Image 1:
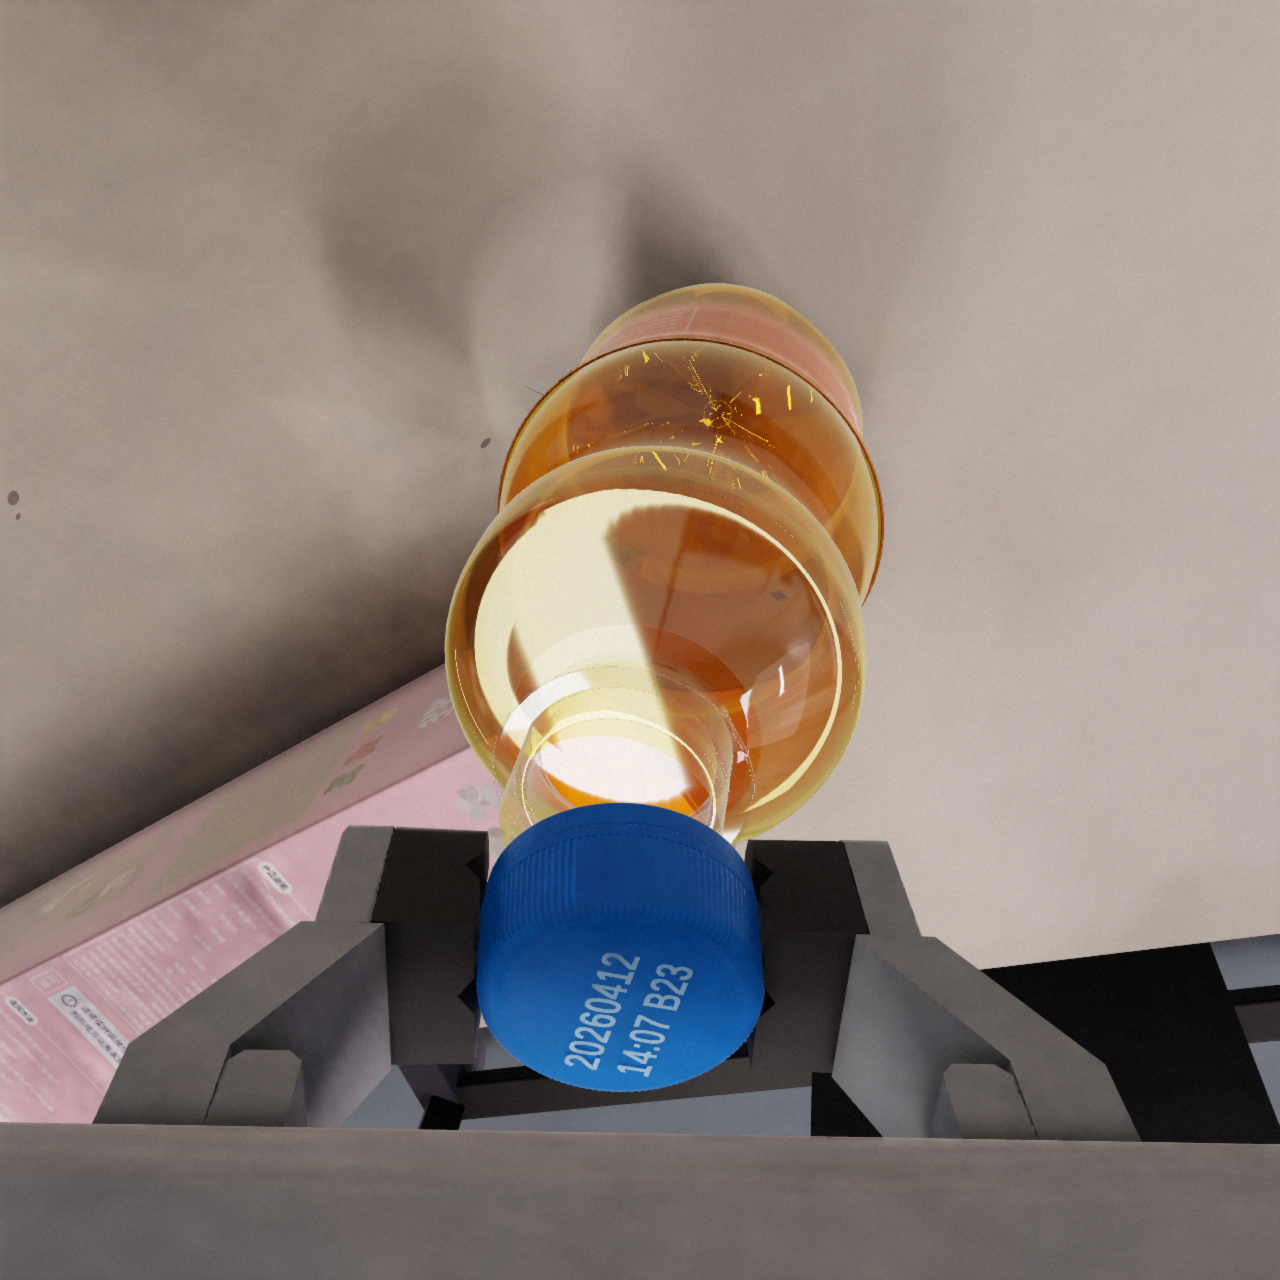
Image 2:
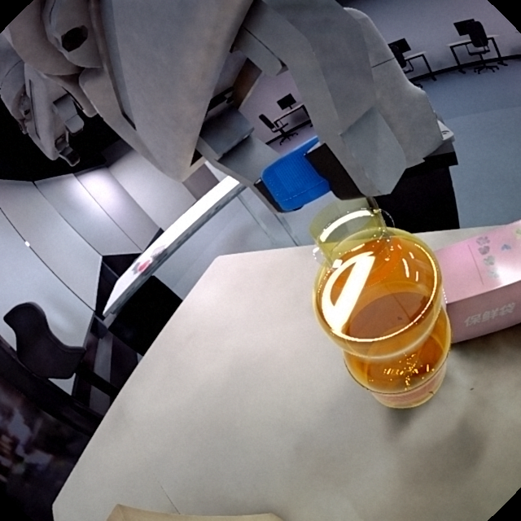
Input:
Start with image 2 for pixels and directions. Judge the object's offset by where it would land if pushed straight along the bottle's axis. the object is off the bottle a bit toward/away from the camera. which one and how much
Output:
away, 2.2 mm
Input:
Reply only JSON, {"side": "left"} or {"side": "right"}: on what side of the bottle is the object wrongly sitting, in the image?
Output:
{"side": "left"}
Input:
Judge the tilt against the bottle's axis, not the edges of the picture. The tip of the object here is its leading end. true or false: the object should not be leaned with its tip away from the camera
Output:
false
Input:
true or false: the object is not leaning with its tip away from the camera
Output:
true
